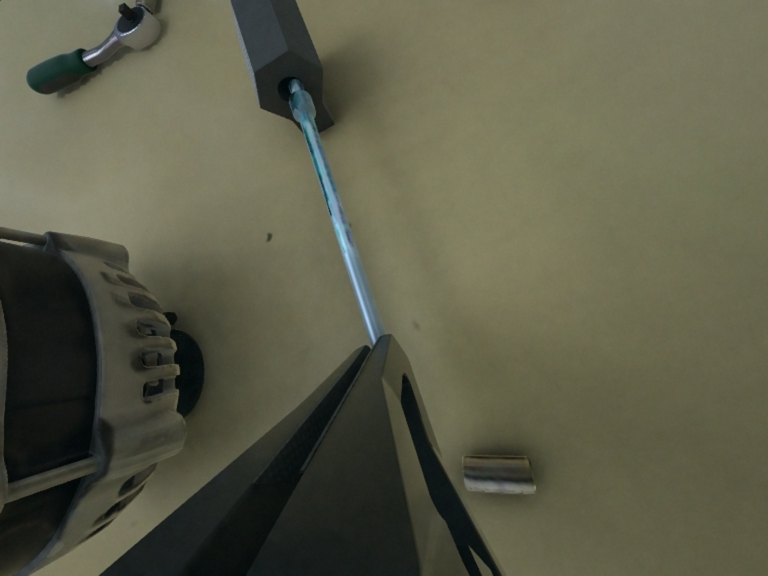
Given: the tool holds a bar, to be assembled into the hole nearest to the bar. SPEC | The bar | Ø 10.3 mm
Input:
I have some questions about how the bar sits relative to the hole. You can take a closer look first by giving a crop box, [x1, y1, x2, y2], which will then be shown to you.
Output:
[190, 10, 330, 150]
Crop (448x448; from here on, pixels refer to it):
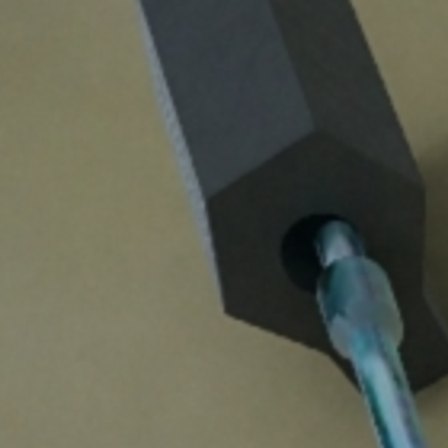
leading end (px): (336, 237)
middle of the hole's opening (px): (324, 255)
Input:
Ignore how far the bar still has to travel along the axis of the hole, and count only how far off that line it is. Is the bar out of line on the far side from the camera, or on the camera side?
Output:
On the camera side, 3.1 mm.
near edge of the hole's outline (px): (309, 215)
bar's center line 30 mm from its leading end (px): (388, 399)
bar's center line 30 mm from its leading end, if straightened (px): (394, 395)
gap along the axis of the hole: 1.2 mm
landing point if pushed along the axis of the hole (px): (334, 231)
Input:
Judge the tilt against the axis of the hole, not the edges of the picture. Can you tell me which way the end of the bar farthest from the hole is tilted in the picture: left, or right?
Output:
Left
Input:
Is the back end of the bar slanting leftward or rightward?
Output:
It slants leftward.
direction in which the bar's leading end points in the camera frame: [-0.32, -0.92, 0.24]
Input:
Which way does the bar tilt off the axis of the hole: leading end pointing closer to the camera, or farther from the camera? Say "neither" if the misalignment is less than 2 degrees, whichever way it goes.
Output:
neither
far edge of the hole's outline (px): (338, 293)
